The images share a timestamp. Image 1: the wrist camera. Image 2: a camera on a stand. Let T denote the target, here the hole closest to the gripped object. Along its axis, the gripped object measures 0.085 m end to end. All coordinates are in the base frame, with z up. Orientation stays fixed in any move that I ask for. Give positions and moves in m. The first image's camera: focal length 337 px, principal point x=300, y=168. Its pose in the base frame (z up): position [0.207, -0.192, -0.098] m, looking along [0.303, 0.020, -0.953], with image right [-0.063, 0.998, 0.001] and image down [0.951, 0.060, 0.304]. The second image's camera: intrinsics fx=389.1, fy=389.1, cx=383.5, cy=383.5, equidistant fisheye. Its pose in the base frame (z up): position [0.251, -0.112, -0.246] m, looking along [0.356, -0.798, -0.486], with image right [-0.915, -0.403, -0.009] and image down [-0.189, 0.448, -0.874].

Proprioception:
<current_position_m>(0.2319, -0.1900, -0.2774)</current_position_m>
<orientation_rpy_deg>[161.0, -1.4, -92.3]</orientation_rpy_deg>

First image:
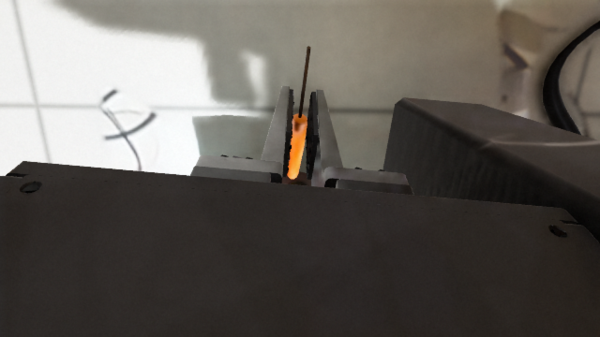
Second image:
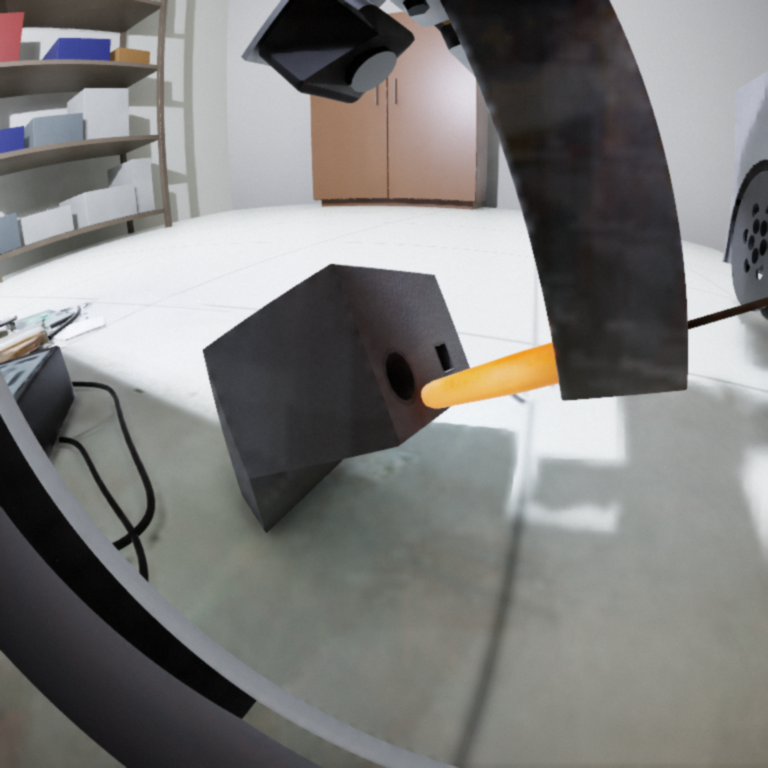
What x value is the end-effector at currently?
0.2319
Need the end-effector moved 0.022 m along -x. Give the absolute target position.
(0.2099, -0.1900, -0.2774)
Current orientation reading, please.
[161.0, -1.4, -92.3]
